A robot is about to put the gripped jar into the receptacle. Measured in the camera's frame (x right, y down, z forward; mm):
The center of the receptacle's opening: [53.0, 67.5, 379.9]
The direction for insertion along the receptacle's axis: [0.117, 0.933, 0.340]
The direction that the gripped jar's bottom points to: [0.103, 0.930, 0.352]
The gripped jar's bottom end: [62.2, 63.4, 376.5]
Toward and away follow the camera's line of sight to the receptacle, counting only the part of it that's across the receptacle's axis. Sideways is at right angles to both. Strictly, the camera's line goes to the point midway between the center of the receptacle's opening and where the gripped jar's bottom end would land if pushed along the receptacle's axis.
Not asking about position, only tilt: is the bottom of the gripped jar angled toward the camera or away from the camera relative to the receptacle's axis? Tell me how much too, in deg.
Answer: away, 1°
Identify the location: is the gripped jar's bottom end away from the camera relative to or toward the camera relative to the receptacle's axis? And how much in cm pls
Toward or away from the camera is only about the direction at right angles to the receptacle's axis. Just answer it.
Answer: toward, 0.08 cm
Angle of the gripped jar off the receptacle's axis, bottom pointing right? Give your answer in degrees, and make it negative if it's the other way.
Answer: -1
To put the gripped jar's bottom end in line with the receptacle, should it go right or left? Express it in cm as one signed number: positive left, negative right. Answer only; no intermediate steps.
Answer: 0.98
